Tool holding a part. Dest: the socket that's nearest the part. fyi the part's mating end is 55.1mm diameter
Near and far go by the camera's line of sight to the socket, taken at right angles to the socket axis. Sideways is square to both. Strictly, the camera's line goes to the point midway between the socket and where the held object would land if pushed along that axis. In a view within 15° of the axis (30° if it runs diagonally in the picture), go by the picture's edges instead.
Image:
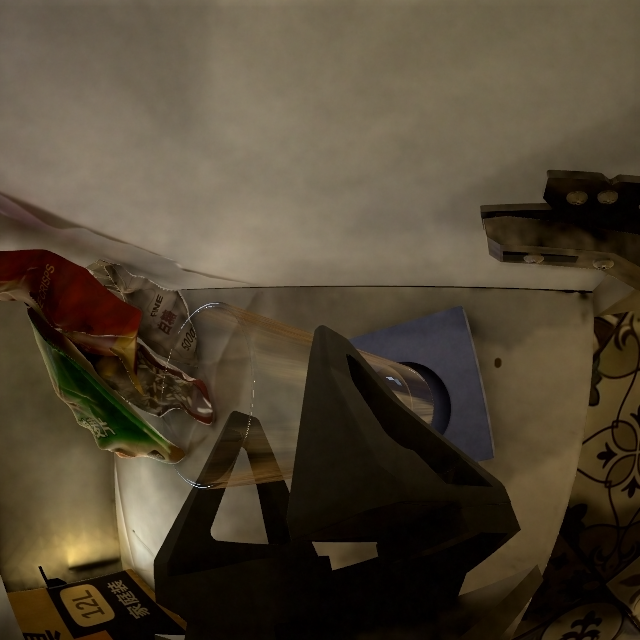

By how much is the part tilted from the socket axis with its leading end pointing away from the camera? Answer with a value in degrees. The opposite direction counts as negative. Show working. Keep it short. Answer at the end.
Leading end at x=392, y=409
50 mm back along its center line: x=342, y=407
If it were straight, that would be at x=357, y=419
The difference has a component of 12.1 px further from the camera
At about 1.94 px/mm, that's 12.1 / 1.94 = 6.2 mm
Its back end leans asin(6.2 / 50) = 7° that way, so its leading end points nearer to the camera
Answer: -7

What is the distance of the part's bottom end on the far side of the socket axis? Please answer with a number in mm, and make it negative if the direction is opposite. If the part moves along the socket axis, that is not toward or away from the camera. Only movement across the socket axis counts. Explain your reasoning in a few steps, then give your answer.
Leading end at x=392, y=409, socket at x=404, y=409
Gap along the axis ≈ 5.5 mm
Pushed straight in, it lands at x=394, y=408
Its miss has a component of 8.7 px further from the camera
Scale that way ≈ 1.57 px/mm
Offset = 8.7 / 1.57 = 5.5 mm
Answer: 5.5

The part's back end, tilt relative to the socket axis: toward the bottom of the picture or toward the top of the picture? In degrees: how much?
Up, 8 degrees
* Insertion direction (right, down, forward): [0.51, 0.16, 0.84]
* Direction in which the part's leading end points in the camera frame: [0.64, 0.24, 0.73]
